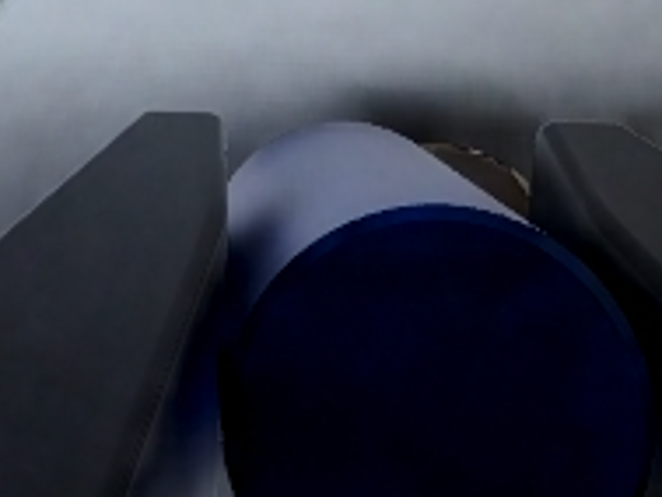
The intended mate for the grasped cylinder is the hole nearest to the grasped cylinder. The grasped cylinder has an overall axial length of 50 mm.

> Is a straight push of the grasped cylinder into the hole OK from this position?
Not yet. Tilt the grasped cylinder's rear end 3 degrees left, pivoting on its leading end. Shift the grasped cylinder 6 mm right and 2 mm down in the image. Then push it straight in.
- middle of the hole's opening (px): (433,284)
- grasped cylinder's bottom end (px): (341,254)
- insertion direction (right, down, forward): [0.06, 0.08, 0.99]
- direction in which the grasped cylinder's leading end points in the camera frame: [0.02, 0.08, 1.00]
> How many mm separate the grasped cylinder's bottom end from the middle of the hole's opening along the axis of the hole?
Unclear from nearly end-on: probably 0 to 12 mm. A side view would help.
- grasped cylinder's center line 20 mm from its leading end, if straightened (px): (351,304)
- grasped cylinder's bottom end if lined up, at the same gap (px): (436,289)
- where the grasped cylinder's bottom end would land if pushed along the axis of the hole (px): (340,250)
